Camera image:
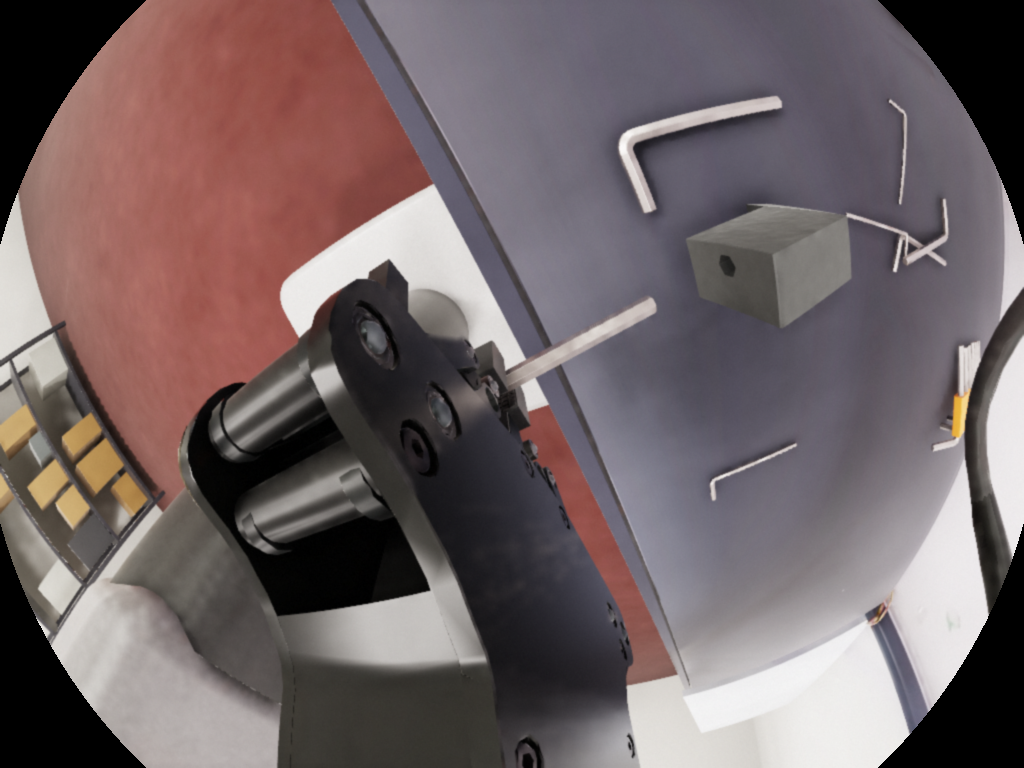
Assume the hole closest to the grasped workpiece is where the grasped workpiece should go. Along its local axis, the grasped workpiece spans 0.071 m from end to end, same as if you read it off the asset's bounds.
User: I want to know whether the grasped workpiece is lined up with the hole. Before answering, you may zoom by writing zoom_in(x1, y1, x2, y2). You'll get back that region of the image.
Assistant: zoom_in(510, 190, 780, 460)
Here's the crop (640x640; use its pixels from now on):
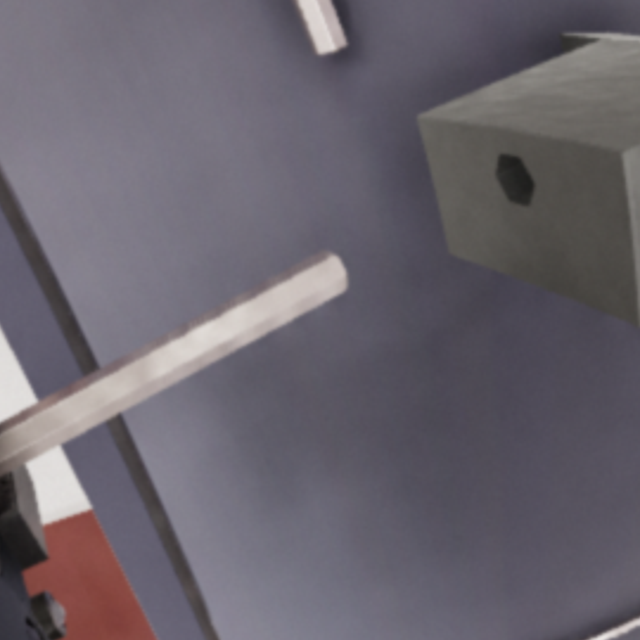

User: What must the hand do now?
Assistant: Tilt the grasped workpiece's back end 5° toward the camera, pivoting on its leading end. Shift the grasped workpiece 4.1 mm toward the camera. Then slide it straight in.
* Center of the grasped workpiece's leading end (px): (337,268)
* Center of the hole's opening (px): (514,179)
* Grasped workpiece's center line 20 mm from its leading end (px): (190,347)
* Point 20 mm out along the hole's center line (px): (396,239)
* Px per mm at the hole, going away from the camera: 4.8
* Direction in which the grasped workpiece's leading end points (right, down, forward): [0.88, -0.47, -0.08]
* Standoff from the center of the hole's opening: 26.7 mm
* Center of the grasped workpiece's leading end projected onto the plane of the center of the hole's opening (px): (497,188)
